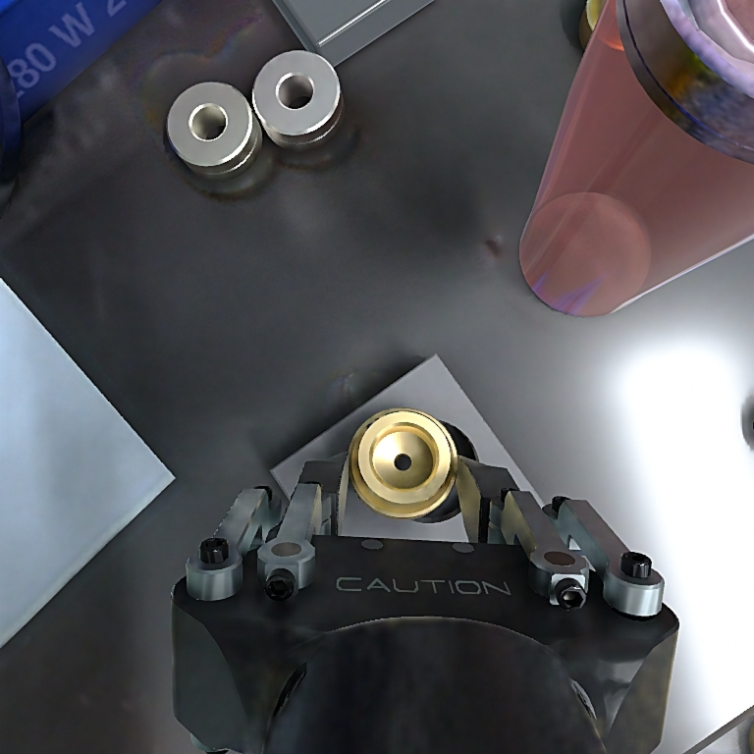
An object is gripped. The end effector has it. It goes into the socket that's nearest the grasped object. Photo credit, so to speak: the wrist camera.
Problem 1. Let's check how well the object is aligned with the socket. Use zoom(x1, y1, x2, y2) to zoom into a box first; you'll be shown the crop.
zoom(270, 330, 560, 620)
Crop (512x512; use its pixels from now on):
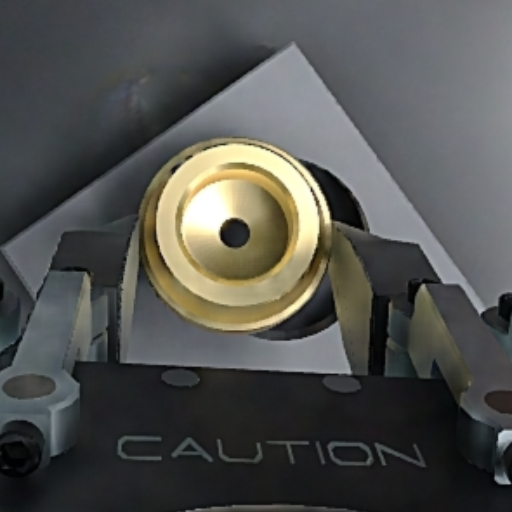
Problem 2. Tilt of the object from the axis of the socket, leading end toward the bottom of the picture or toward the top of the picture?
Down
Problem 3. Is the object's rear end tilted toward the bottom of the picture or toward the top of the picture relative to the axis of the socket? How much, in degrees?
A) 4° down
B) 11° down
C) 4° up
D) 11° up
D
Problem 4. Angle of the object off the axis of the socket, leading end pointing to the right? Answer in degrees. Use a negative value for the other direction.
-4
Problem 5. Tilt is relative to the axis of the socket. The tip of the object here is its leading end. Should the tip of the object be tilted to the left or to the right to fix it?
The tip should be tilted to the right.
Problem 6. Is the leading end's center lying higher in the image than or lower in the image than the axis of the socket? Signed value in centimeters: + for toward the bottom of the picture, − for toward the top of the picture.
-0.2
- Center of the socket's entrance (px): (279,247)
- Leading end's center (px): (232,241)
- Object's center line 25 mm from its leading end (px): (236,224)
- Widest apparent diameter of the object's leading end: 186 px
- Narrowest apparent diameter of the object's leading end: 182 px
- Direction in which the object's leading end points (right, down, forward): [0.00, 0.27, 0.96]
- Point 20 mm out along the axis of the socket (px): (279,254)
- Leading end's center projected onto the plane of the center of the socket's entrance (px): (233,238)
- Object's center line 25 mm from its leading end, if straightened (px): (227,249)
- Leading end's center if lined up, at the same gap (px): (279,250)
